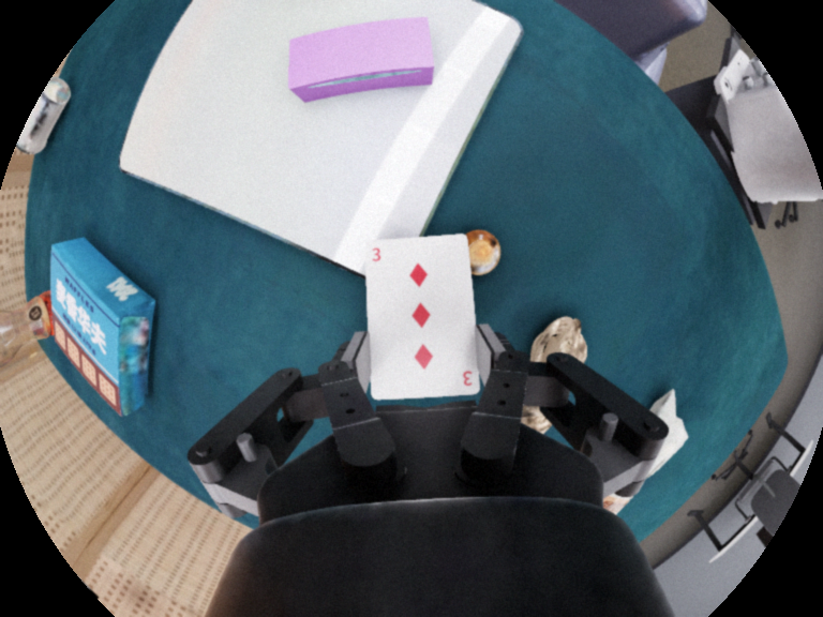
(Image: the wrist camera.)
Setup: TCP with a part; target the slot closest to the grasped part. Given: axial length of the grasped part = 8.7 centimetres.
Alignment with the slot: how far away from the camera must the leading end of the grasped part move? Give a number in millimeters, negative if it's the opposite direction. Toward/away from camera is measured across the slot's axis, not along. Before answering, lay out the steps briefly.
Leading end at [415, 236], slot at [363, 77]
Gap along the axis ≈ 100.4 mm
Pushed straight in, it lands at [402, 71]
Its miss has a component of 2.9 px towards the camera
Scale that way ≈ 0.73 px/mm
Offset = 2.9 / 0.73 = 4.0 mm
Answer: 4.0

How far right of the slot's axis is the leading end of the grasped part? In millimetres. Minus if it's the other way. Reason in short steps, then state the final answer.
Leading end at [415, 236], slot at [363, 77]
Gap along the axis ≈ 100.4 mm
Pushed straight in, it lands at [402, 71]
Its miss has a component of 38.6 px right
Scale that way ≈ 1.74 px/mm
Offset = 38.6 / 1.74 = 22.2 mm
Answer: 22.2

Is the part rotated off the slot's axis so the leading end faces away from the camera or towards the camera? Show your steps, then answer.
If it were straight, the part would be seen about 94° from end-on
It's seen about 68° from end-on
Its tail end leans 94 - 68 = 26° towards the camera, so its leading end points away from the camera
Answer: Away

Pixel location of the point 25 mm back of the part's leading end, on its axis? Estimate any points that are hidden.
[418, 280]

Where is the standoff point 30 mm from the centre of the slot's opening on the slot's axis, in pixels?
[366, 121]

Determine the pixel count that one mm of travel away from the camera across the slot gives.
0.7

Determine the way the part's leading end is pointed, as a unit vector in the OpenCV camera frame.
[-0.06, -0.99, 0.14]

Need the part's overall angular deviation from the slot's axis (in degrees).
26
